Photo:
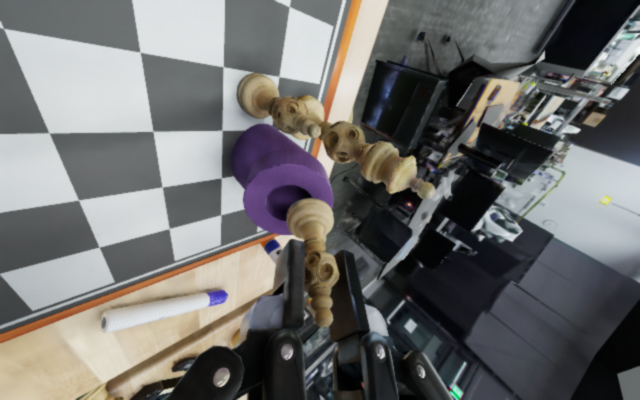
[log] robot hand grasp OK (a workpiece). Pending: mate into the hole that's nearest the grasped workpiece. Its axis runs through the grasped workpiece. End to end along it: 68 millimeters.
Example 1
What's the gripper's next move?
Shift the workpiece 12.6 mm left and 1.9 mm towards the camera. Then guide it straight in.
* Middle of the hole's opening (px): (289, 204)
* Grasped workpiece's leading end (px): (309, 214)
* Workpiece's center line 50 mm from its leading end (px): (318, 284)
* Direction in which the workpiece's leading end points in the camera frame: [-0.11, -0.58, 0.81]
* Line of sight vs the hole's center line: 38°
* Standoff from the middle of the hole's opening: 10.2 mm
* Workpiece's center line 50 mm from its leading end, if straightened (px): (319, 285)
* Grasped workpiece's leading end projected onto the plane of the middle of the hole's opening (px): (308, 205)
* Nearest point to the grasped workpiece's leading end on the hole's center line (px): (289, 214)
